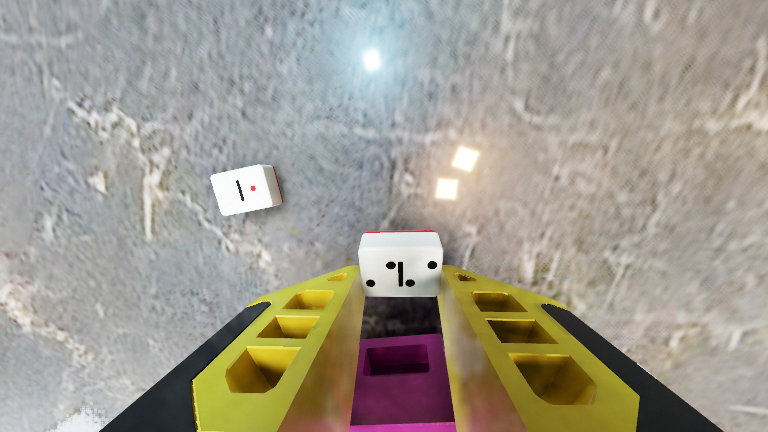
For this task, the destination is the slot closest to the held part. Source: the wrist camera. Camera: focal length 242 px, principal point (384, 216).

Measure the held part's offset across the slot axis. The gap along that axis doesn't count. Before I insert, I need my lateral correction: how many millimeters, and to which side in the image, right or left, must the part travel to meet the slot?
7.9 mm, left

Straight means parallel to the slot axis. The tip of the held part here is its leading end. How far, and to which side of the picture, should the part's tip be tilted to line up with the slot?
6° to the right

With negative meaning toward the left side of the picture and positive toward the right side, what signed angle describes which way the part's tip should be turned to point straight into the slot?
+6°

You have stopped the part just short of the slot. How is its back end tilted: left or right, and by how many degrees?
Right, 6°

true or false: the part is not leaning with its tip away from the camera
false

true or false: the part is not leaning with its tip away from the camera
false

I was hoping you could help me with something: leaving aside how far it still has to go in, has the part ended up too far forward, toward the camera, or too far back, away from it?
forward

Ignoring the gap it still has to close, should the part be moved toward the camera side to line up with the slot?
No
